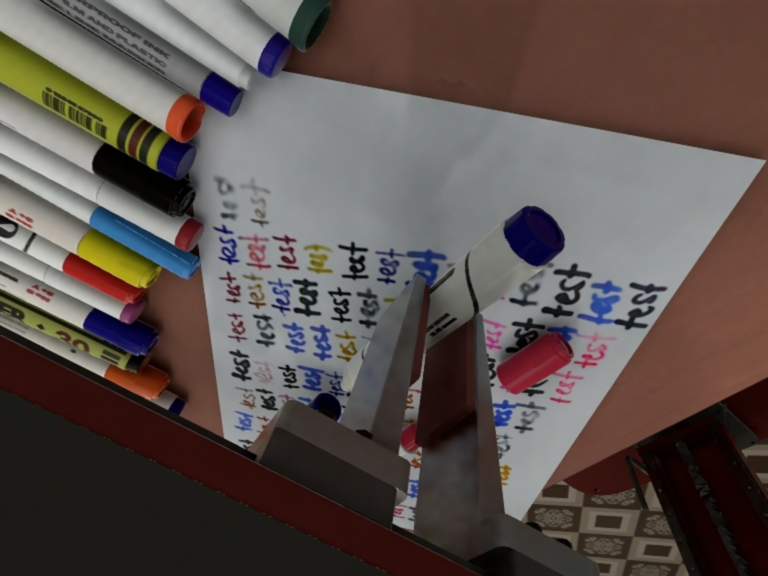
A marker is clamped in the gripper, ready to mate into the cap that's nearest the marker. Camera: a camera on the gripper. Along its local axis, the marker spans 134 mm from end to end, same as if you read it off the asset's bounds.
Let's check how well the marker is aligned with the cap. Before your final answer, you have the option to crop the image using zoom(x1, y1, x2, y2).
zoom(290, 360, 400, 470)
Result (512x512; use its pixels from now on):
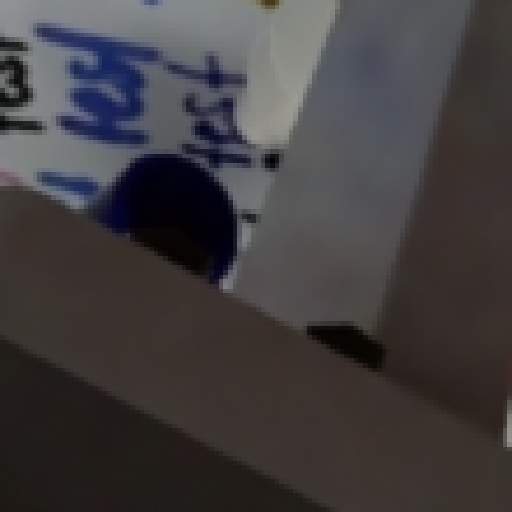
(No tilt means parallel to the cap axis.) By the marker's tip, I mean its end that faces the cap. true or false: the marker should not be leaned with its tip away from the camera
true
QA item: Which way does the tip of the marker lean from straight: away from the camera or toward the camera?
The tip leans 16° away from the camera.
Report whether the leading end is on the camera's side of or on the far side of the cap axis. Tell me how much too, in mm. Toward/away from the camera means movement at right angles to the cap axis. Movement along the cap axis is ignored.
camera's side, 1.9 mm
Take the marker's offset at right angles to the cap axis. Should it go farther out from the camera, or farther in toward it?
Farther out from the camera, 1.9 mm.
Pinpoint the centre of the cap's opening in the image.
(180, 218)
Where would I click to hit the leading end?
(236, 137)
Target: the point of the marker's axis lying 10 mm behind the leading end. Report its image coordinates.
(274, 107)
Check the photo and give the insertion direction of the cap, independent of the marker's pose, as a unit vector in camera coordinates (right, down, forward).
[-0.61, 0.58, 0.54]
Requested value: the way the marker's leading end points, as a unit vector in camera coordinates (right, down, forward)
[-0.46, 0.48, 0.75]
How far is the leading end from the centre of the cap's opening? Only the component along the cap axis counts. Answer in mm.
16.4 mm
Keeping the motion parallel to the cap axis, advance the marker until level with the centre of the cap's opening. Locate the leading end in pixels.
(154, 204)
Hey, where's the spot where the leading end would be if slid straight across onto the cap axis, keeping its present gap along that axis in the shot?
(264, 152)
